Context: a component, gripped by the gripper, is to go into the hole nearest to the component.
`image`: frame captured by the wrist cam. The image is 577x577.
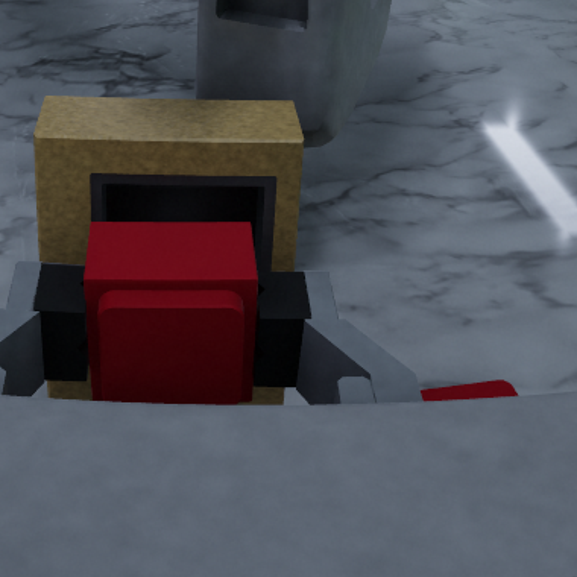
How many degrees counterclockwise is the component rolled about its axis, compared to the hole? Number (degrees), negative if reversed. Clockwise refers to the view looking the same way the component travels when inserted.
1
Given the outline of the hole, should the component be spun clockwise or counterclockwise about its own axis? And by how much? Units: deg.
clockwise, 1°
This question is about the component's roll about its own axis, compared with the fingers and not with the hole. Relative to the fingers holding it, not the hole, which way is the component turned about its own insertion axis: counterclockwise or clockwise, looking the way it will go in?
Counterclockwise
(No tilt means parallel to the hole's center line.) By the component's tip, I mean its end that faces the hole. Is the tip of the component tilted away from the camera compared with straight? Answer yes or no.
no
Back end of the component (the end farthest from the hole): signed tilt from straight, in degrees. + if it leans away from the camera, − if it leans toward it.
4°
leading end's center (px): (171, 284)
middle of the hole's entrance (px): (182, 254)
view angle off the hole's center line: 32°
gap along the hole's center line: 12.4 mm
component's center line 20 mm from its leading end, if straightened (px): (171, 342)
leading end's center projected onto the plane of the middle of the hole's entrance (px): (171, 253)
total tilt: 4°
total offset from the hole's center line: 2.4 mm
